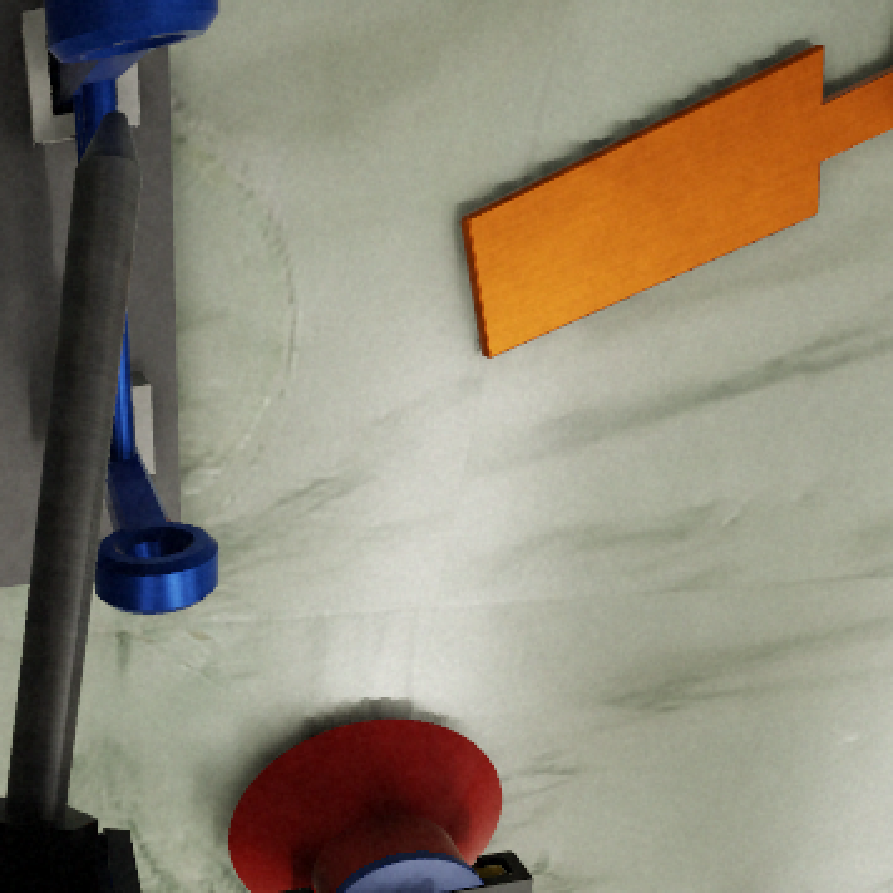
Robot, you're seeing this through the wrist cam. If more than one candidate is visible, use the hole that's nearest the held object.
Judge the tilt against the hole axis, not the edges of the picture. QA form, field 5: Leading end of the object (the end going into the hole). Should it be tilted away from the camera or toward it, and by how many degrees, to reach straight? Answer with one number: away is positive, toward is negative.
-27°
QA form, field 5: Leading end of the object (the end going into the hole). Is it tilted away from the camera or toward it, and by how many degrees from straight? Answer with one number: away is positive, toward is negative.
27°
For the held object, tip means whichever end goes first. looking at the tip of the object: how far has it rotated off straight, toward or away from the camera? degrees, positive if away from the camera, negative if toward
+27°
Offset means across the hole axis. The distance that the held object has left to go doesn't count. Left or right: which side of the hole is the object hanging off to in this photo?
left
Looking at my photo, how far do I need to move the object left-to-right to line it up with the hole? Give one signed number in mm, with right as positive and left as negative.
+3.4 mm
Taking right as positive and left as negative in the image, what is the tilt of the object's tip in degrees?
10°
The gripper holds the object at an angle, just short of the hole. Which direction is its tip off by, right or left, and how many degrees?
Right, 10 degrees
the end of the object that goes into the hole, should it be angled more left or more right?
left
